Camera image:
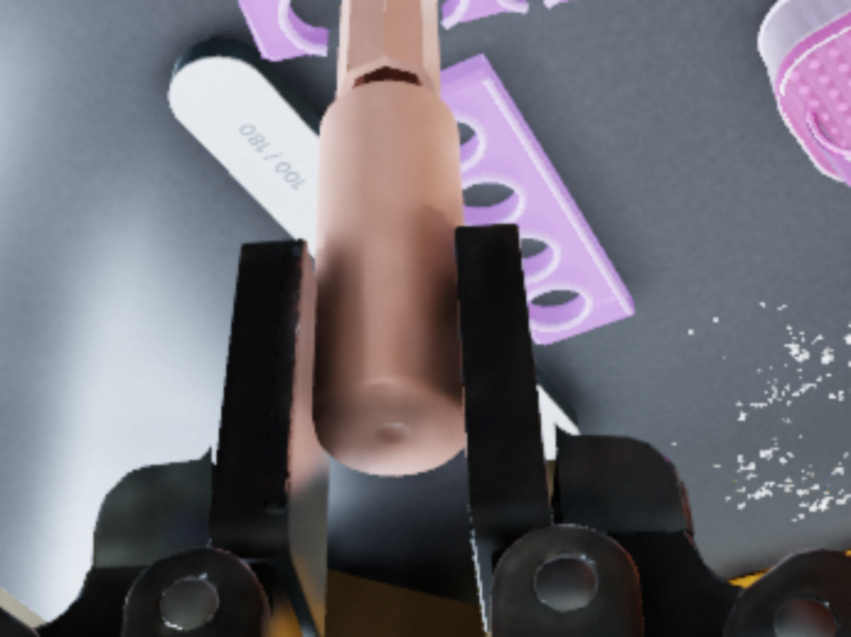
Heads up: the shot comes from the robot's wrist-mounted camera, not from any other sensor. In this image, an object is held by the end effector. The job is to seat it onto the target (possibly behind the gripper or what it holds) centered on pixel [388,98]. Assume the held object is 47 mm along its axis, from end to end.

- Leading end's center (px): [388, 136]
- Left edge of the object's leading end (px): [319, 136]
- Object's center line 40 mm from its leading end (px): [392, 379]
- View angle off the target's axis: 39.1 degrees
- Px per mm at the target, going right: 7.6
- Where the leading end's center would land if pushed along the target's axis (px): [388, 112]
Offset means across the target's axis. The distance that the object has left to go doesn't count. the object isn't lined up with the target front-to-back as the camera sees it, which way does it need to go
forward, toward the camera
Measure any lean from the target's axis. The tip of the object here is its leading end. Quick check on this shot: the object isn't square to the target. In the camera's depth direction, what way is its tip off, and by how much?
Away from the camera, 1.6°
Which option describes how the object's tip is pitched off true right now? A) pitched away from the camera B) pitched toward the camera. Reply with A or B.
A
